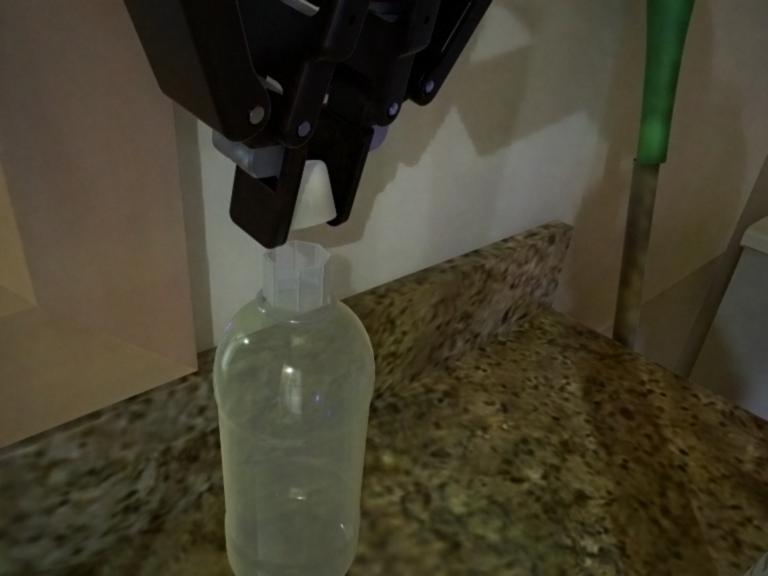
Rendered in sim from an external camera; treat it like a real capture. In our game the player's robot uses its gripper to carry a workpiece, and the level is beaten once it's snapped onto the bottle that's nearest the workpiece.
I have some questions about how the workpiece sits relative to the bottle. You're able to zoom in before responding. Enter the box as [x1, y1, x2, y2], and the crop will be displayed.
[210, 160, 360, 310]
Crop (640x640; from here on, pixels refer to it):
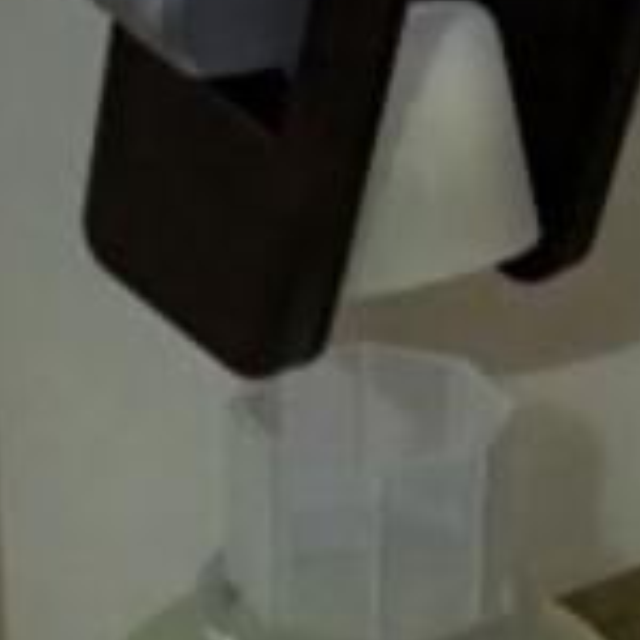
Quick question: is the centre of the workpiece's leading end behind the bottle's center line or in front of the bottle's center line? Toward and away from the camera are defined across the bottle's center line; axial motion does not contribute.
behind
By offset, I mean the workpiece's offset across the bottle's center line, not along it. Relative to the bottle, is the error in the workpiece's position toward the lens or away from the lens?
Away from the lens
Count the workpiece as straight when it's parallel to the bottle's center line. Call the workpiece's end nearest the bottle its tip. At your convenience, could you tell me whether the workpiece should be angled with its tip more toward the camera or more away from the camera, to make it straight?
Away
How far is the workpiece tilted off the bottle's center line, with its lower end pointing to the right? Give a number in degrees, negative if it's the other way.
12
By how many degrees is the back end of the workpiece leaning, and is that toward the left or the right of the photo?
12°, toward the left.
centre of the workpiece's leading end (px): x=368, y=268
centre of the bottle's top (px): x=372, y=404
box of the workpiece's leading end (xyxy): [193, 228, 540, 312]
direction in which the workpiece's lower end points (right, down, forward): [0.16, 0.94, 0.29]
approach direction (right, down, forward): [-0.09, 0.86, 0.50]
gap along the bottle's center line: 8 mm
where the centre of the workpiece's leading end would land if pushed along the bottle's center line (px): x=367, y=355
